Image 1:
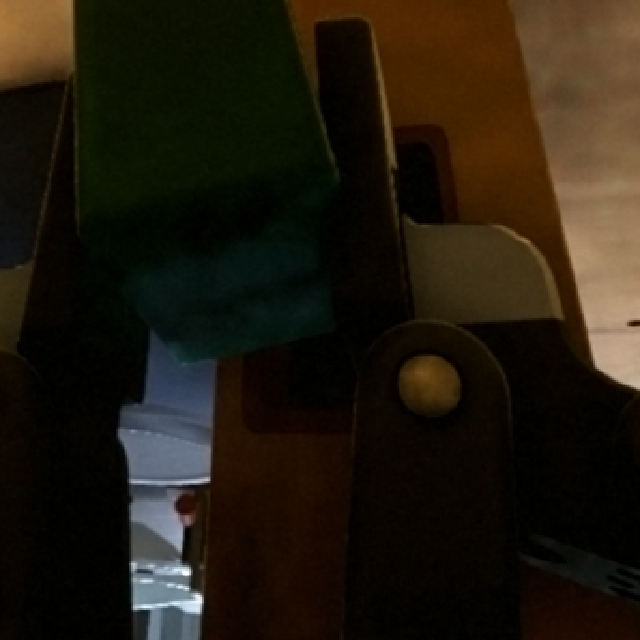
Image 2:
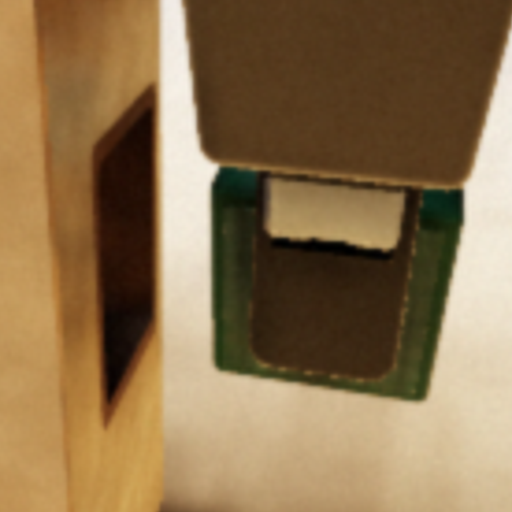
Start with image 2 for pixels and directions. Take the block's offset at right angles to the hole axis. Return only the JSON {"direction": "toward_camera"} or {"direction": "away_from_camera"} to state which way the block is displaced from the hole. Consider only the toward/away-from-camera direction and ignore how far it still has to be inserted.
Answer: {"direction": "away_from_camera"}

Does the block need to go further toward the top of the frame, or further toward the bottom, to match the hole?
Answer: Further toward the bottom

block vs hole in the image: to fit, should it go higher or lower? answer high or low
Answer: low

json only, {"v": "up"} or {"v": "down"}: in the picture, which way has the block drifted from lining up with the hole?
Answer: {"v": "up"}
